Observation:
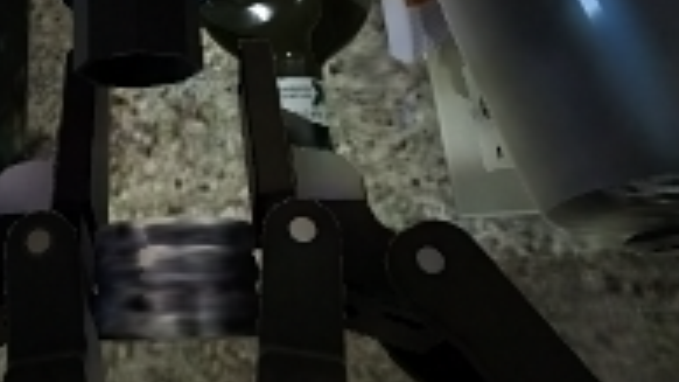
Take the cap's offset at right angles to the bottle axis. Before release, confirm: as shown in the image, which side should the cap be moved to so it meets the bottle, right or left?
Left

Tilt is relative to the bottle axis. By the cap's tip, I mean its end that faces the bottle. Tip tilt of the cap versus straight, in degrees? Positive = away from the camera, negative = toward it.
+3°

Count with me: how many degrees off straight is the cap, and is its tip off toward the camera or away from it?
3 degrees, away from the camera.

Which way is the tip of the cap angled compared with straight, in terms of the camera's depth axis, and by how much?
Away from the camera, 3°

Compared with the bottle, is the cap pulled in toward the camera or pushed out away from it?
Pushed out

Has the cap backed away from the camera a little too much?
Yes

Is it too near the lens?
No
